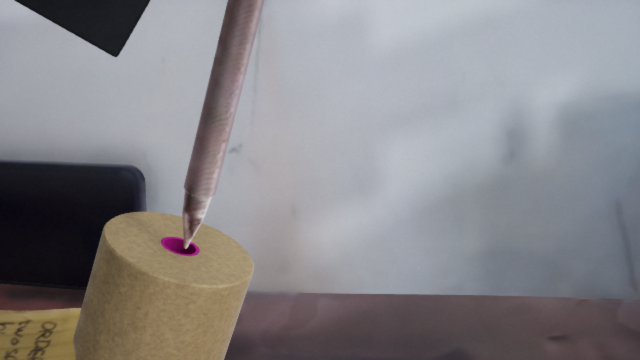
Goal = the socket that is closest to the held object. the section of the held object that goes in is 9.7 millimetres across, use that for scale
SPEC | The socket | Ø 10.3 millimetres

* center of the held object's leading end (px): (185, 247)
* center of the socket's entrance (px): (180, 246)
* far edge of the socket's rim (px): (182, 239)
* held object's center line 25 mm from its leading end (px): (202, 177)
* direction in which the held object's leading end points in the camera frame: [-0.27, 0.88, 0.40]
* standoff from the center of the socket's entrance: 3.4 mm
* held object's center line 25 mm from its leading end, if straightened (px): (207, 175)
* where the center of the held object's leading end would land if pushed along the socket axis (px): (182, 257)

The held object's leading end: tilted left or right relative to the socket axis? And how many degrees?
3° right

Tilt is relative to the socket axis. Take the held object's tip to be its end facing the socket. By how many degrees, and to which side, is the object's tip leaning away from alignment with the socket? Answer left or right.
3 degrees, right

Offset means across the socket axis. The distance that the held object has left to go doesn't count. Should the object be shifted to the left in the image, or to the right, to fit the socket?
It should be shifted to the left.

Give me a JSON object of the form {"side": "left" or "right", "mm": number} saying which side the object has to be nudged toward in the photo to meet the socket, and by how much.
{"side": "left", "mm": 1.7}

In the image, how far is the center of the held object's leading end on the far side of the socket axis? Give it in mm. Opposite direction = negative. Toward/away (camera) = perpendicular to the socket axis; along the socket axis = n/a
-7.8

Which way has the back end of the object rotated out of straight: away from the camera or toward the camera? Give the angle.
Toward the camera, 6°

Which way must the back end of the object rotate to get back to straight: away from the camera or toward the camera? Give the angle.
Away from the camera, 6°
